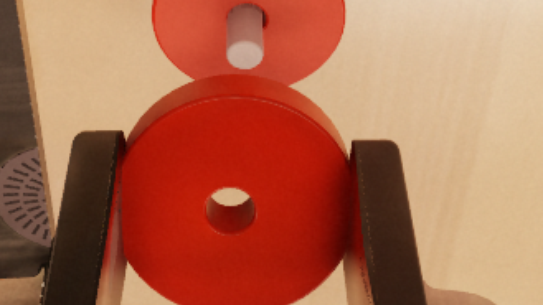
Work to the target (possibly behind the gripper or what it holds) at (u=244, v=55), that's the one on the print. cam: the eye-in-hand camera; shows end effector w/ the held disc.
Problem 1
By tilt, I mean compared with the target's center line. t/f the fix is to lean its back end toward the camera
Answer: false
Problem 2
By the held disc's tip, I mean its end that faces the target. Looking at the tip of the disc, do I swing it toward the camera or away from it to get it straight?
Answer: Toward
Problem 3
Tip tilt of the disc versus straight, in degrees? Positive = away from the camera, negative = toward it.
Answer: +22.2°
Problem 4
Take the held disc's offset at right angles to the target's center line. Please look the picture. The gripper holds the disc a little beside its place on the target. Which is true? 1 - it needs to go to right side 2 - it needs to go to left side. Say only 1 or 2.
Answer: 1
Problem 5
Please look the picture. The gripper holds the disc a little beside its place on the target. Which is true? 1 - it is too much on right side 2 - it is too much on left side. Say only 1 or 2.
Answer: 2
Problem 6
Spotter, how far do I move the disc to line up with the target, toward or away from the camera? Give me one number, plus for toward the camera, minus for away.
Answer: -2 mm
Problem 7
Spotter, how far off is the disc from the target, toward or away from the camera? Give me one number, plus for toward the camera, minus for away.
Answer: +2 mm
